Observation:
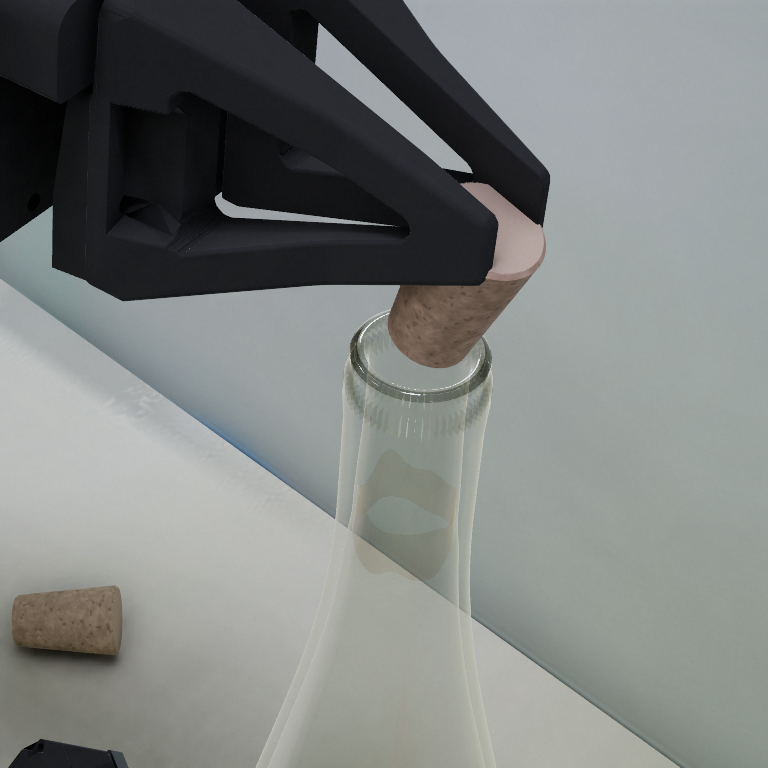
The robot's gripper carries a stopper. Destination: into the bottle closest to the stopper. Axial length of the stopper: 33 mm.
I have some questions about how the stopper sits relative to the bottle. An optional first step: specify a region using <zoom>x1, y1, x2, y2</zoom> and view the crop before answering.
<zoom>300, 230, 550, 480</zoom>
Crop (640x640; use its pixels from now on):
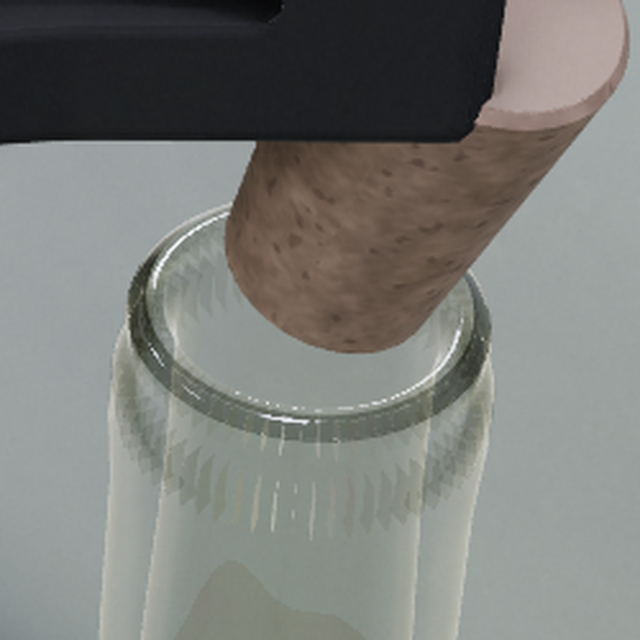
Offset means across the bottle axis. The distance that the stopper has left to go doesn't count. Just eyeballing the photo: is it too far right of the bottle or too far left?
It's too far right.
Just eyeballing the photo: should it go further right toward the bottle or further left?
It should go further left.
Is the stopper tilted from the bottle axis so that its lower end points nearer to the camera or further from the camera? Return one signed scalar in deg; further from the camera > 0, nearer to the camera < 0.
+9
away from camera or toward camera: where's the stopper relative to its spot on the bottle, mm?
toward camera, 1.6 mm
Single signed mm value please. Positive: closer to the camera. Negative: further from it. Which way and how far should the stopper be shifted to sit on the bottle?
-1.6
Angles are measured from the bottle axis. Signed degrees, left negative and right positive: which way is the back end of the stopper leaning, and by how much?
+17°
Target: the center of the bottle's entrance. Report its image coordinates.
[310, 306]
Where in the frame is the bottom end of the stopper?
[325, 269]
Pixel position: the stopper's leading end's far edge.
[338, 186]
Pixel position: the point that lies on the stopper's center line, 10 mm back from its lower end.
[372, 190]
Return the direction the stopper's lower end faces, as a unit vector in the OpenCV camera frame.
[-0.33, 0.57, 0.75]
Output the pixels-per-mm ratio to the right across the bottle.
13.2
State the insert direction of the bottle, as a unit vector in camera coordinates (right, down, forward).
[-0.06, 0.74, 0.67]
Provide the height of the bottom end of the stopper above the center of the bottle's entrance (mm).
5.1
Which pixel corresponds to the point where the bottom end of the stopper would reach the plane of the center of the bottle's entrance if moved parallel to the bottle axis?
[320, 320]
